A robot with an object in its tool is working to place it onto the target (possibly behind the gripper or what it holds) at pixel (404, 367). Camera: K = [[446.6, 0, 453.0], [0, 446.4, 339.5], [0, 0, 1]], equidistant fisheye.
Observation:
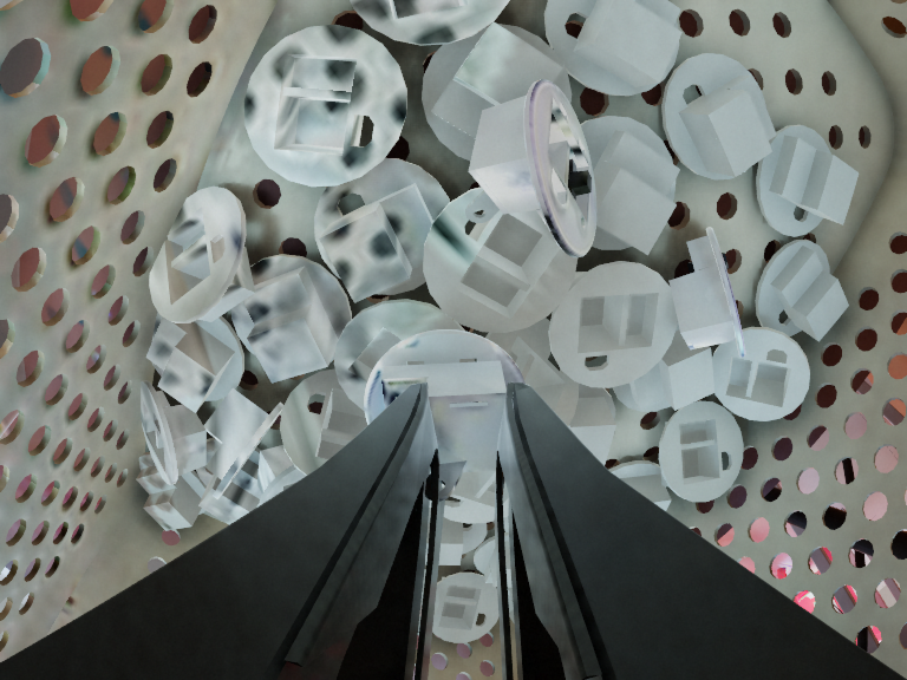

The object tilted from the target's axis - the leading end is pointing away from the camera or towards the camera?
Away

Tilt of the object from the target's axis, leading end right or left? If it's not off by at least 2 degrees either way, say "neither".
neither
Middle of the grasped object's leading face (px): x=446, y=403
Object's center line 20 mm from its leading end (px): x=447, y=459
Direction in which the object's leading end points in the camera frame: [-0.03, -0.35, 0.94]
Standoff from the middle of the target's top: 14.2 mm
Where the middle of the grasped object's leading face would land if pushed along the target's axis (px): x=444, y=367
